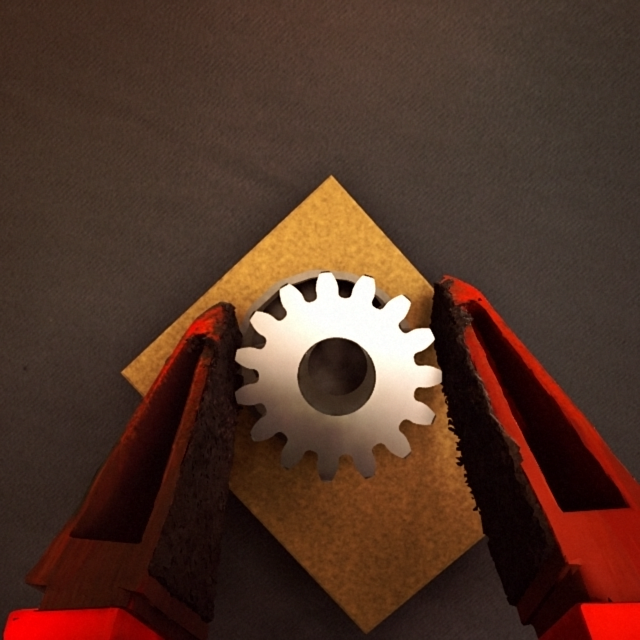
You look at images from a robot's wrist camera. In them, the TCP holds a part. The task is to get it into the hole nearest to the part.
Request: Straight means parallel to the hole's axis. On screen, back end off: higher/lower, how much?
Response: Higher, 5°

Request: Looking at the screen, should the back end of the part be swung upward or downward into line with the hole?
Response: downward

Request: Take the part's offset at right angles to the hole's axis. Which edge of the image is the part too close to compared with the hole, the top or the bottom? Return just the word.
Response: bottom

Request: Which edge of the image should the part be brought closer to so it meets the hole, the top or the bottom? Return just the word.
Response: top

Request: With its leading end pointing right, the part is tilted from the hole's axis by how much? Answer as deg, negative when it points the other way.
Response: 1

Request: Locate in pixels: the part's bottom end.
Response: (337, 365)

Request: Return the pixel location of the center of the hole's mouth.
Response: (323, 361)

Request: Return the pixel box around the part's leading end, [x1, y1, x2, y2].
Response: [255, 283, 420, 448]

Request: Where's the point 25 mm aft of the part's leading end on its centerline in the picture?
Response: (336, 376)

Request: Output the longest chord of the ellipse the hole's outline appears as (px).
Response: 167 px

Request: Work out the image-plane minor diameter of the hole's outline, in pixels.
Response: 164 px

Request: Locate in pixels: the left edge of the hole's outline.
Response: (240, 360)

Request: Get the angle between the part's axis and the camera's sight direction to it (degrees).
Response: 5°

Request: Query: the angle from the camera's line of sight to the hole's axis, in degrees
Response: 9°

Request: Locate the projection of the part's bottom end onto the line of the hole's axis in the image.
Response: (323, 362)

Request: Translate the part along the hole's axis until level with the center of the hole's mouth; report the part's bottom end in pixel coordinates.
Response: (337, 364)
